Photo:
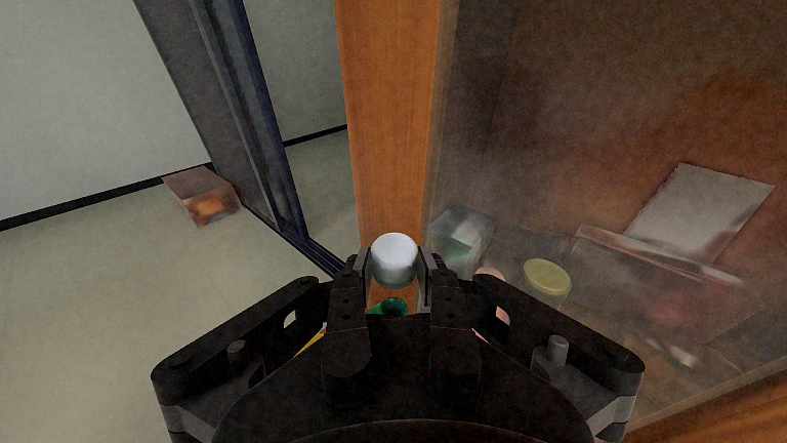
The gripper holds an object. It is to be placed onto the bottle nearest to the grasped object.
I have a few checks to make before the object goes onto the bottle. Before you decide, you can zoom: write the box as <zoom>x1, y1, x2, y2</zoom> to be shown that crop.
<zoom>330, 230, 450, 350</zoom>
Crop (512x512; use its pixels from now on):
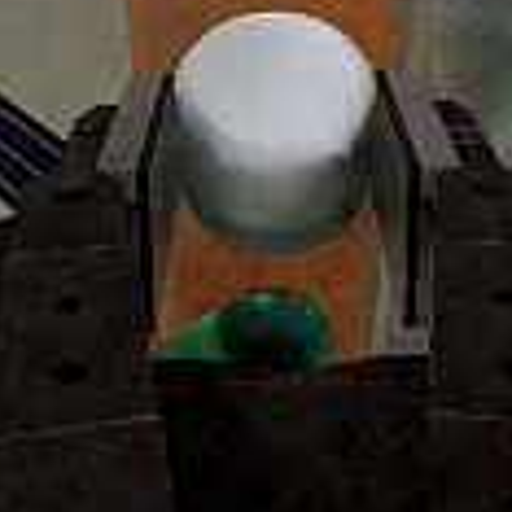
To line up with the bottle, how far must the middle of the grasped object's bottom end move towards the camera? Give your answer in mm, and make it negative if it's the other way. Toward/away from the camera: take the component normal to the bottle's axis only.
+8.1
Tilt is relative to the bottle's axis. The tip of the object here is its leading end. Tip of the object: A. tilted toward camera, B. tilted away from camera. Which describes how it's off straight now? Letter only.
B
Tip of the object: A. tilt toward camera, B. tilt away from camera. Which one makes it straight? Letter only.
A
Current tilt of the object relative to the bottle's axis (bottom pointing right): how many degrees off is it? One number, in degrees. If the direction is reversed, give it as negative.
+0.1
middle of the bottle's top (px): x=270, y=339
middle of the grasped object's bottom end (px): x=274, y=171
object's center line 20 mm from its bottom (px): x=274, y=94
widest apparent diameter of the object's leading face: 188 px
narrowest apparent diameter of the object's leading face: 158 px
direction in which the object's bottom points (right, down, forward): [0.00, 0.72, 0.69]
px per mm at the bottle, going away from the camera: 5.0
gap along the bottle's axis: 35.9 mm
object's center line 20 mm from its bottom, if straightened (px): x=275, y=84
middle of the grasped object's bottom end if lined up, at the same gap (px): x=271, y=210
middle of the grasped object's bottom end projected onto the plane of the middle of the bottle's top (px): x=273, y=300
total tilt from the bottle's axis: 6.1 degrees
